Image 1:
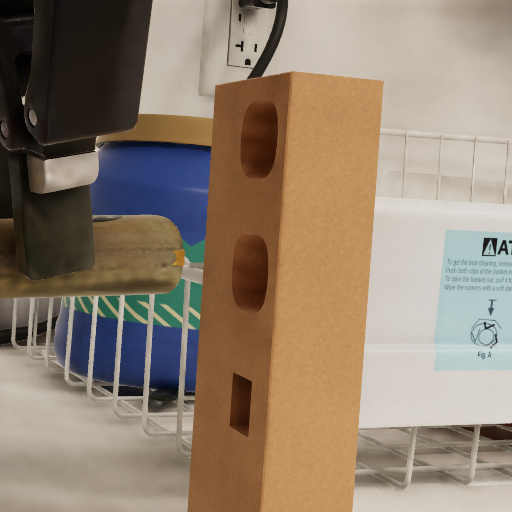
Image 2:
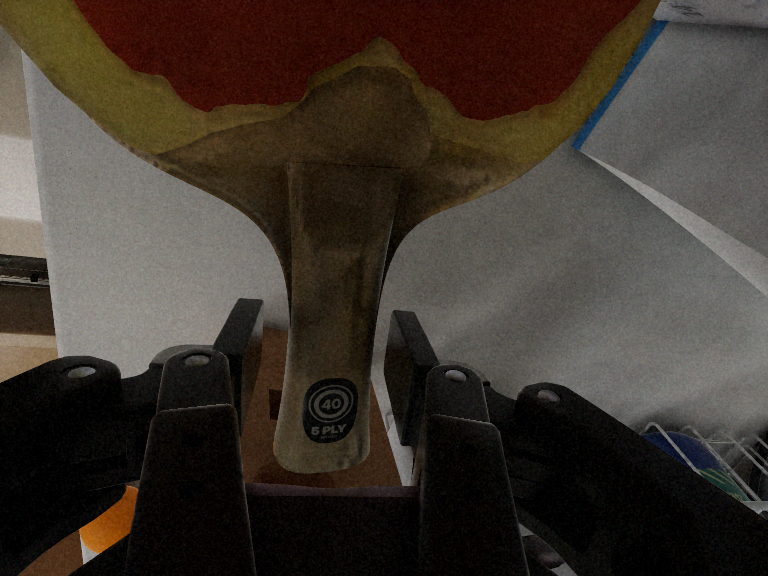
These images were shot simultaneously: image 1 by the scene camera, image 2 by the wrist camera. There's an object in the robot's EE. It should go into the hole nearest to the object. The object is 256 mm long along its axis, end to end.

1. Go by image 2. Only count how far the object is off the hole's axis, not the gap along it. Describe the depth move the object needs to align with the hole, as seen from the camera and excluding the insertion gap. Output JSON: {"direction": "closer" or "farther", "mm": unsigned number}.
{"direction": "farther", "mm": 5}
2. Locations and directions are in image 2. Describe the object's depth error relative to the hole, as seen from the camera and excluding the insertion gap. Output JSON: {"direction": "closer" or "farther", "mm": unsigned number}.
{"direction": "closer", "mm": 5}
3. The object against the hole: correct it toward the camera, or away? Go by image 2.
away
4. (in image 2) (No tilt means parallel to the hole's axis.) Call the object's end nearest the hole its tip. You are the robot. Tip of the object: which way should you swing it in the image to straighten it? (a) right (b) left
b
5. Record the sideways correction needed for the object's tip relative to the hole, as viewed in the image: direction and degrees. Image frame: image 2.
Left, 14.7°
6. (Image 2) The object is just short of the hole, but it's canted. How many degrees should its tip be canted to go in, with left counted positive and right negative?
+14.7°
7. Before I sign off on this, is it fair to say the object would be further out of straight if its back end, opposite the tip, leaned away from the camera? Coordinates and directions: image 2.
No
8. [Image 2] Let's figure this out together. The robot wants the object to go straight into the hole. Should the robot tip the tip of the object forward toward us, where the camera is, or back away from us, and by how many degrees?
Forward toward us, 5.0 degrees.
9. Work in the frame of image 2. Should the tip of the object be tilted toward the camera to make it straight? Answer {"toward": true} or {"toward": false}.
{"toward": true}
